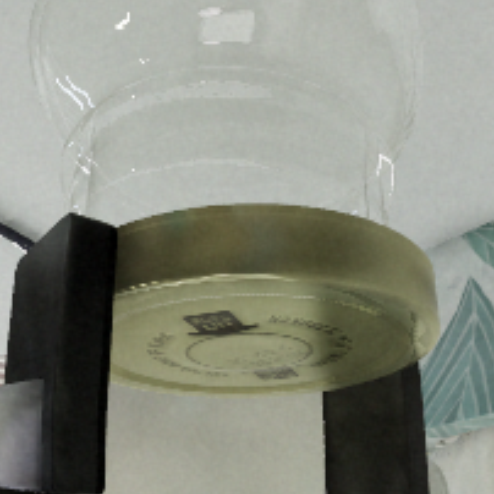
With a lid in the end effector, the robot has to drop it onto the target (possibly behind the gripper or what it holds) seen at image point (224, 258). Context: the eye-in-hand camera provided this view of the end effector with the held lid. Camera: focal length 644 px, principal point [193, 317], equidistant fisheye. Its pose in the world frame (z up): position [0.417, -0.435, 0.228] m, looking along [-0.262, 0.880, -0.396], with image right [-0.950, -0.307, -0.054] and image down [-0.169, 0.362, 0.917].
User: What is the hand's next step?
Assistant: Tilt the lid's rear end 3 degrees left and 3 degrees towards the camera, pivoting on its leading end. Move the lid 4.0 mm left. Then guide it straight on.
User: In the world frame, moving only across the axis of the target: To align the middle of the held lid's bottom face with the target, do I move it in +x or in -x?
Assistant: +x
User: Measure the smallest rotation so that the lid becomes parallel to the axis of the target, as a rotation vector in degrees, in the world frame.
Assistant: [2, 4, 0]
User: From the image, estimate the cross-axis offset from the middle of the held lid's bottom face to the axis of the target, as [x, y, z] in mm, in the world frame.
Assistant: [3.7, 1.3, 0.0]
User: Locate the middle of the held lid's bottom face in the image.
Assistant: [245, 297]
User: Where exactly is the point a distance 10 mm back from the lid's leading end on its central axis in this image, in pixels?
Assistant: [247, 351]
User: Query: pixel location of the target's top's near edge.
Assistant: [223, 158]
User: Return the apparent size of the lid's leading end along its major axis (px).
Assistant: 378 px
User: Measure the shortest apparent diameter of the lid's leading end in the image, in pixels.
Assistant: 150 px
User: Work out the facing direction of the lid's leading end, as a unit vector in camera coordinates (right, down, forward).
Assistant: [0.01, -0.94, 0.34]
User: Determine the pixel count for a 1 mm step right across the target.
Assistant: 5.5
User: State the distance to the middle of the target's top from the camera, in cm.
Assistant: 11.6 cm
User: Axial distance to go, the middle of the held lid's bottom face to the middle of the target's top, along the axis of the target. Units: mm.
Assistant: 7.5 mm
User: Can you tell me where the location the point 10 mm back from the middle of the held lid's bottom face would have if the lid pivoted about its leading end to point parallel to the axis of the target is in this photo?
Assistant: [244, 350]
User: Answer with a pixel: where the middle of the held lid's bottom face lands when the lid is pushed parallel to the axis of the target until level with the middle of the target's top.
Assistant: [246, 259]
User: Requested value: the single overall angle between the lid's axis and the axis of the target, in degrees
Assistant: 4 degrees
